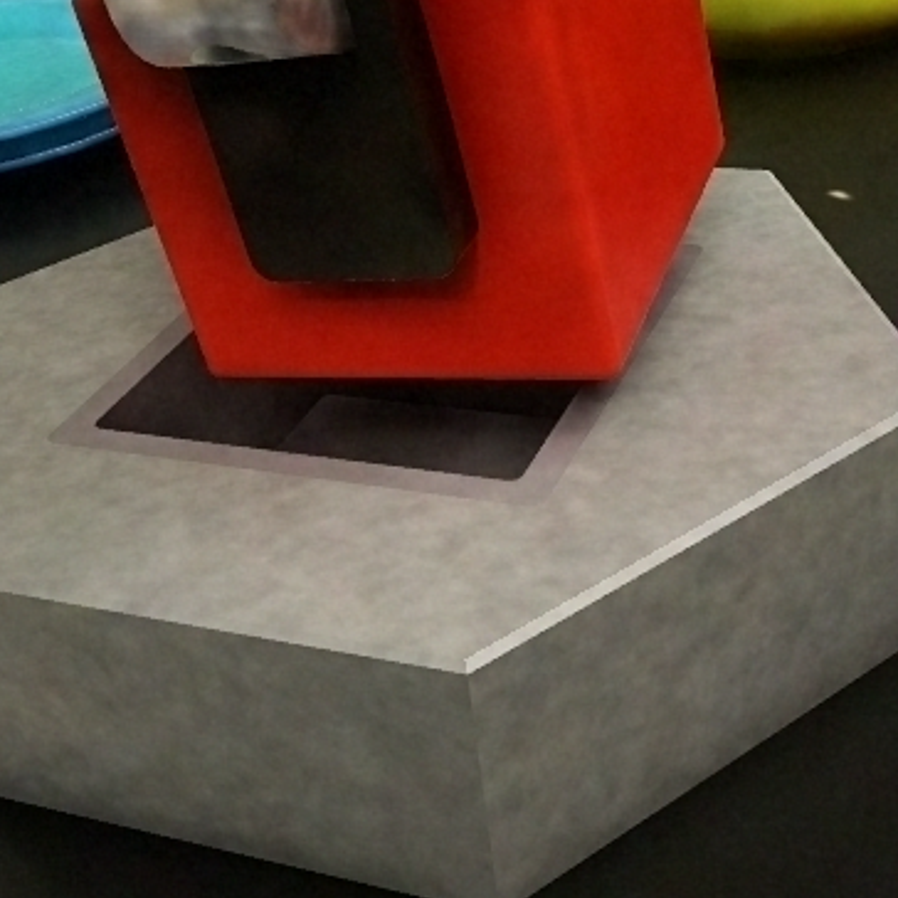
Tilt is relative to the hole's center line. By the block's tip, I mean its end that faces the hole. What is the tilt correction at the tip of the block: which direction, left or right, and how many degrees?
Left, 7°
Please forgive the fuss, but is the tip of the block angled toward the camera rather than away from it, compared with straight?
No
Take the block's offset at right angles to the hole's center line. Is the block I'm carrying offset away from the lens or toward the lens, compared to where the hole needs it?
It's offset away from the lens.
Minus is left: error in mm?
10.5 mm
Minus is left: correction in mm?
-10.5 mm
